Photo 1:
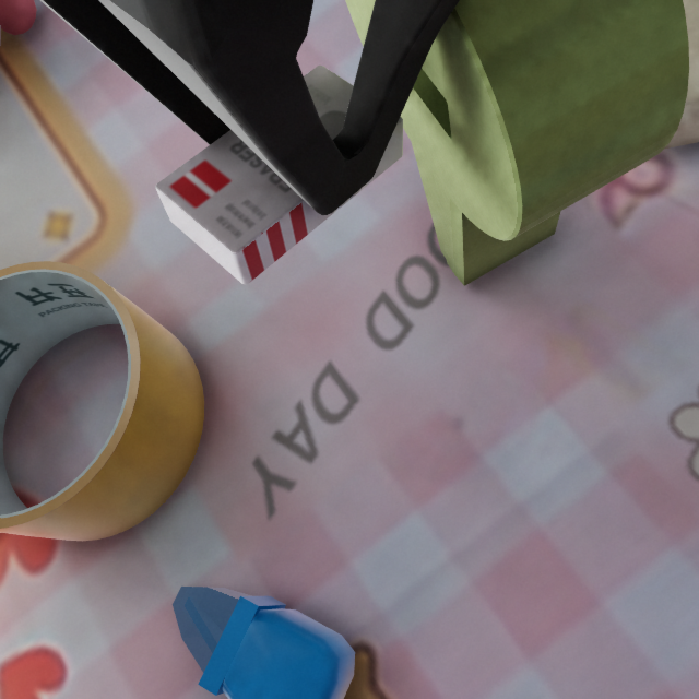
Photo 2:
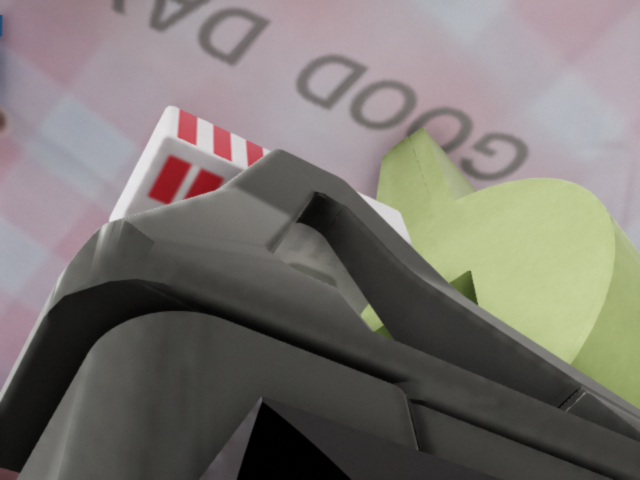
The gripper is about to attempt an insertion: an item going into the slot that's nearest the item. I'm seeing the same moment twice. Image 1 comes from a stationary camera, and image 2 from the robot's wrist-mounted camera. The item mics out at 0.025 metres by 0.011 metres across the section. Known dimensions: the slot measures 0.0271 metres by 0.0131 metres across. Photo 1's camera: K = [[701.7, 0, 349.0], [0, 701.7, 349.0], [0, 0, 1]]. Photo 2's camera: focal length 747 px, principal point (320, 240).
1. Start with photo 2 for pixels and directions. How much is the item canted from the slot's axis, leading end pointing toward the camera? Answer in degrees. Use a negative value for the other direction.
-5

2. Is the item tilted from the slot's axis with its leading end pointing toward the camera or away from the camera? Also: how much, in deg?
5 deg away

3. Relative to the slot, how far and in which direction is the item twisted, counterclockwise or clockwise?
It's twisted 2° counterclockwise.

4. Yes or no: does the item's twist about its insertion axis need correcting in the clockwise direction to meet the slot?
Yes

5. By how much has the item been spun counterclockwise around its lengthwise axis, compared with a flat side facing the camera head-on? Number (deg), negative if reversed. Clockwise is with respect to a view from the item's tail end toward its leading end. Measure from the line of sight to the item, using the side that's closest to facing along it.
-30

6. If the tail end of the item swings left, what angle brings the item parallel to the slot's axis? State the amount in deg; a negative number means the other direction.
-21
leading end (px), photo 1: (362, 109)
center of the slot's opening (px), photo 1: (417, 79)
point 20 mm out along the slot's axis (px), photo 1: (338, 126)
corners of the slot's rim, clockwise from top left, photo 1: (383, 17), (447, 101), (452, 140), (392, 60)
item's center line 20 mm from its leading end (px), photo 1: (295, 161)
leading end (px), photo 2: (370, 278)
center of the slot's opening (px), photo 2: (415, 324)
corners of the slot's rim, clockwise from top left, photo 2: (361, 339), (470, 269), (478, 307), (359, 380)
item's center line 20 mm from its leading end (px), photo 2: (275, 239)
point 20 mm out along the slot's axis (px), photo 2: (348, 253)
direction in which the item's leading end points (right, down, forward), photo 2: [0.85, 0.36, 0.38]
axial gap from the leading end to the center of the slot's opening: 13.7 mm
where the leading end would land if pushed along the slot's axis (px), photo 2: (415, 326)
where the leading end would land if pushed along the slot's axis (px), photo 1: (417, 76)

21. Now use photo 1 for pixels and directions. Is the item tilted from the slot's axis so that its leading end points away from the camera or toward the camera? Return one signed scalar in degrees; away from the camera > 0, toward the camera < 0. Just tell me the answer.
21

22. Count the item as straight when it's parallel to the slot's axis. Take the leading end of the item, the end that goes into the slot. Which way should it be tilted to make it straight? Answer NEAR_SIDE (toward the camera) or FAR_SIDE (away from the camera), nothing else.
NEAR_SIDE

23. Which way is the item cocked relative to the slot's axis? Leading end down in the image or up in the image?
up
